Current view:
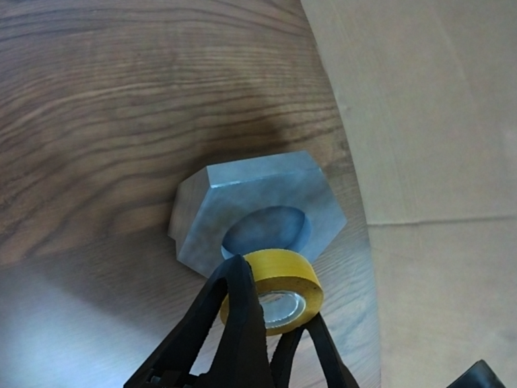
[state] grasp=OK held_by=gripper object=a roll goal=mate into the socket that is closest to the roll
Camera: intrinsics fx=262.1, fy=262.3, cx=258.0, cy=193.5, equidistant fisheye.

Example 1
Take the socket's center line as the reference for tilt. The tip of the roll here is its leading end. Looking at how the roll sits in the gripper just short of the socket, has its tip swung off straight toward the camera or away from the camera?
Its tip has swung 10° away from the camera.
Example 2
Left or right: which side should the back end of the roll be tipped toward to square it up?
Right
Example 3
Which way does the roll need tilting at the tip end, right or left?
Left
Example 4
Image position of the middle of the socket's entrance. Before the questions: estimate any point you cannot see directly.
(267, 241)
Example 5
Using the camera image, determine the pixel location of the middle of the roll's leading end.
(266, 284)
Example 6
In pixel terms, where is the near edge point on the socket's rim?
(257, 209)
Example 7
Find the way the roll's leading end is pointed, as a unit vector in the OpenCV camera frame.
[-0.16, -0.49, 0.86]
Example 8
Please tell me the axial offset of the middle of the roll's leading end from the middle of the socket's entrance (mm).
29.9 mm
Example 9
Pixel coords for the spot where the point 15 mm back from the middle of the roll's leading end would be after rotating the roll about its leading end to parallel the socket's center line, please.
(274, 307)
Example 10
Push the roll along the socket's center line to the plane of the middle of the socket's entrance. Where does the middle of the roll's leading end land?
(253, 245)
